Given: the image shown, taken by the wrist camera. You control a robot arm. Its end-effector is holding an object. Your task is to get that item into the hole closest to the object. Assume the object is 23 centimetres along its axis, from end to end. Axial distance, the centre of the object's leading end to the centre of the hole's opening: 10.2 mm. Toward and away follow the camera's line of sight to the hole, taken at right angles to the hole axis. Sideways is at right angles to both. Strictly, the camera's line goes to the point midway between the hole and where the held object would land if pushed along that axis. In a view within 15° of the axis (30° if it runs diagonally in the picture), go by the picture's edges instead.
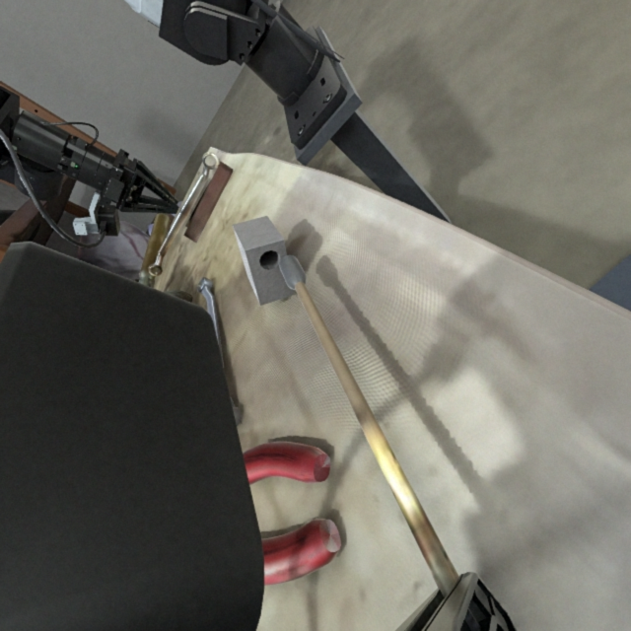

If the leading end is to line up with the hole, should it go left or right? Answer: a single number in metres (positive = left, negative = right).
0.010

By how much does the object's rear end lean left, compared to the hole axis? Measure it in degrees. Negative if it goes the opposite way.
3.8

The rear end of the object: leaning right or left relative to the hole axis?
left
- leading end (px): (288, 263)
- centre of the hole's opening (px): (270, 260)
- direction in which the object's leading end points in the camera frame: [-0.32, -0.63, 0.70]
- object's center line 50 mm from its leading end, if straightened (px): (315, 304)
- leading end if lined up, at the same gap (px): (274, 267)
